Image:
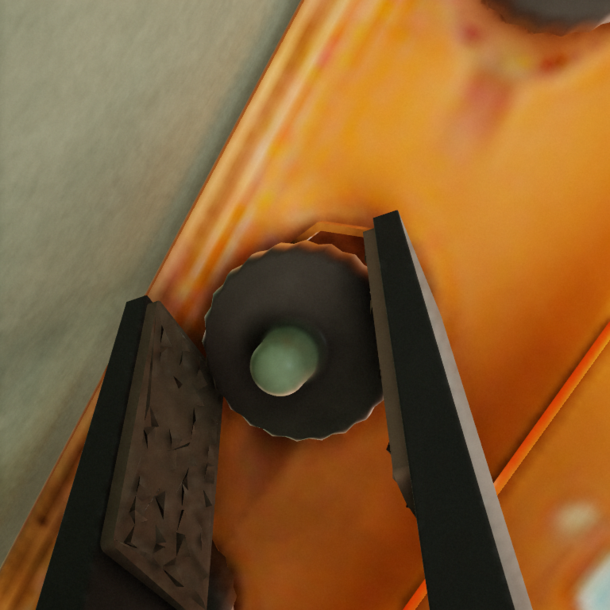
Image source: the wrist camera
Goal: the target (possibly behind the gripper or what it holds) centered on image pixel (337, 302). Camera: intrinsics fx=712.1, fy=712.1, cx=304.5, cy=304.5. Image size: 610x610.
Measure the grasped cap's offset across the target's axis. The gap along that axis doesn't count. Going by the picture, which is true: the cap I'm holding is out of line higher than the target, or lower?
lower
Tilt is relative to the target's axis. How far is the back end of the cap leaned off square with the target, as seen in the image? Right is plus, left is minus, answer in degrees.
-2.7°
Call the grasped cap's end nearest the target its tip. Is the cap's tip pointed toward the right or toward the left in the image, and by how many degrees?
Toward the right, 2.7°
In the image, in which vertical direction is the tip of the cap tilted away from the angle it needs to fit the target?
Up
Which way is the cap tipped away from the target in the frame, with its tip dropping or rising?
rising
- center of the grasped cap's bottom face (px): x=307, y=335
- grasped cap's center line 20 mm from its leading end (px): x=281, y=364
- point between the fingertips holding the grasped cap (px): x=286, y=313
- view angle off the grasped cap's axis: 18.1°
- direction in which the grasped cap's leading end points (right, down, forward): [0.21, -0.19, 0.96]
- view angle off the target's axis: 11.6°
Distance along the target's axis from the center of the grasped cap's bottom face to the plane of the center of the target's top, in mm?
Hard to tell when looking along the axis: roughly 0 to 7 mm. A look from the side would settle it.
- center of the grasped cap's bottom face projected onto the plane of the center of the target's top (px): x=309, y=332
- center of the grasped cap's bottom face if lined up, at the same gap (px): x=335, y=304
